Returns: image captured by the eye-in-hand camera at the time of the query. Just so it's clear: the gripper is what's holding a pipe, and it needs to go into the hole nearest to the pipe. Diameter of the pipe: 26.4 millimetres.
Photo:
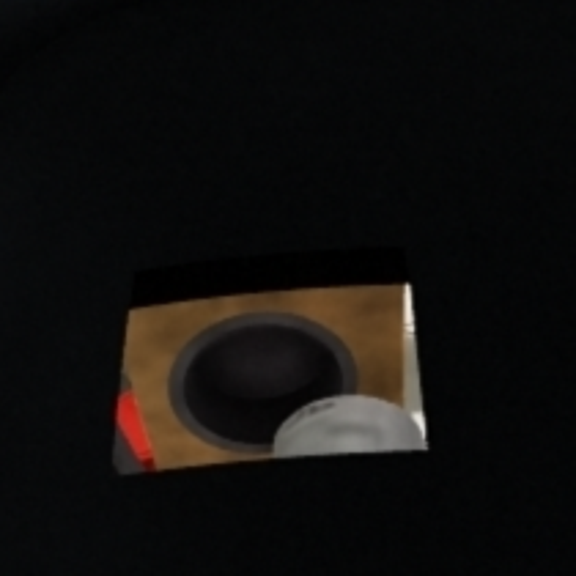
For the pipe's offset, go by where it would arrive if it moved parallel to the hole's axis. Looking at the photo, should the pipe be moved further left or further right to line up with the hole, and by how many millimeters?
Further left, 14.4 mm
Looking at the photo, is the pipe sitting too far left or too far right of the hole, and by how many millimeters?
Too far right, 14.4 mm
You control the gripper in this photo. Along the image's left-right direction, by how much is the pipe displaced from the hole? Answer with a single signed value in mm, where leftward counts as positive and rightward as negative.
-14.4 mm
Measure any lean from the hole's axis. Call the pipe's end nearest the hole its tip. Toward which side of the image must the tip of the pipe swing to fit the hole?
Left
